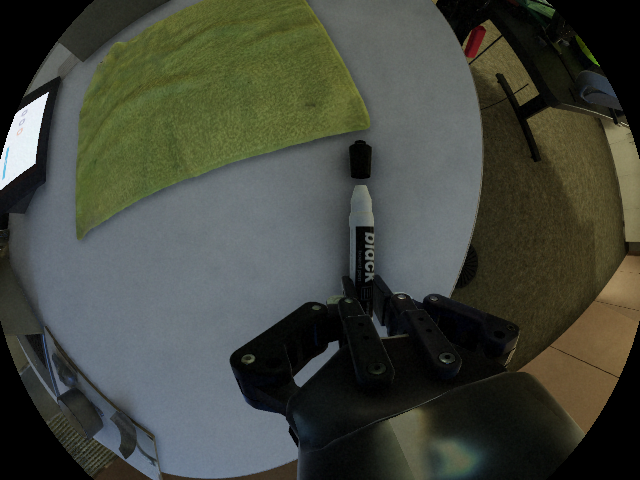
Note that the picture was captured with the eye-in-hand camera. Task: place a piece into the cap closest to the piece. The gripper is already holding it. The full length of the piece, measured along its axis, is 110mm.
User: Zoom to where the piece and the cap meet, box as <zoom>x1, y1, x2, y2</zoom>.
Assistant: <zoom>280, 140, 410, 270</zoom>
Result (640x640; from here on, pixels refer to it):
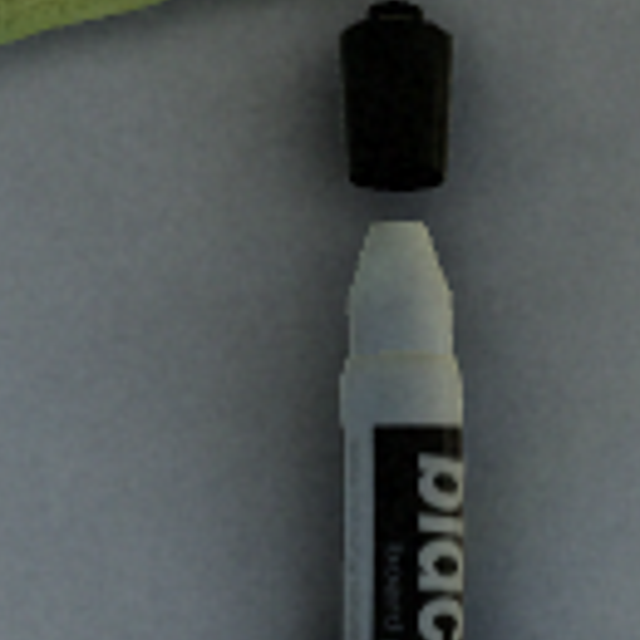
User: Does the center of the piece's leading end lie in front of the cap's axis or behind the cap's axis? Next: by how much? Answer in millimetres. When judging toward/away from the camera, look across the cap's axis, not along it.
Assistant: Unclear from this view: probably between 12.0 mm in front and 0.0 mm. A closer look or another angle would help.
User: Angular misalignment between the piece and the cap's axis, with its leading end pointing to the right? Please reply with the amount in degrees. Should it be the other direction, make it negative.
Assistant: -2.0
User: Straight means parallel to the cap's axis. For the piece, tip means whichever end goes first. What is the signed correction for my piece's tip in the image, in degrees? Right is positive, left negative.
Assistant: 2.0°
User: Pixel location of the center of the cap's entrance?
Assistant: (396, 177)
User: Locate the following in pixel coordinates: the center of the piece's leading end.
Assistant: (397, 227)
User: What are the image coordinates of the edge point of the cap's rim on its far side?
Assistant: (396, 190)
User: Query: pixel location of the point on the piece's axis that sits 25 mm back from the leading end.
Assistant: (401, 402)
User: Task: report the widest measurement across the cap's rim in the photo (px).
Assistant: 97
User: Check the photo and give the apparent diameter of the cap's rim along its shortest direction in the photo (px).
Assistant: 27
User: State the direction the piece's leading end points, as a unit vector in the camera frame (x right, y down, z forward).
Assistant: [-0.01, -1.00, -0.02]
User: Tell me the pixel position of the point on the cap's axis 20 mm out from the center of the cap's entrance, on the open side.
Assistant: (396, 306)
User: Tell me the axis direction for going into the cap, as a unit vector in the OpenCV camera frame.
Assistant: [0.03, -1.00, 0.00]
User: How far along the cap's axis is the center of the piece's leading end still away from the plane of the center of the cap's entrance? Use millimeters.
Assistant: 9.8 mm
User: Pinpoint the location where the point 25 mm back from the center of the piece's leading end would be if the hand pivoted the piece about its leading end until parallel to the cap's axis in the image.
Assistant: (395, 401)
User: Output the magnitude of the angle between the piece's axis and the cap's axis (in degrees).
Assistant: 2.5
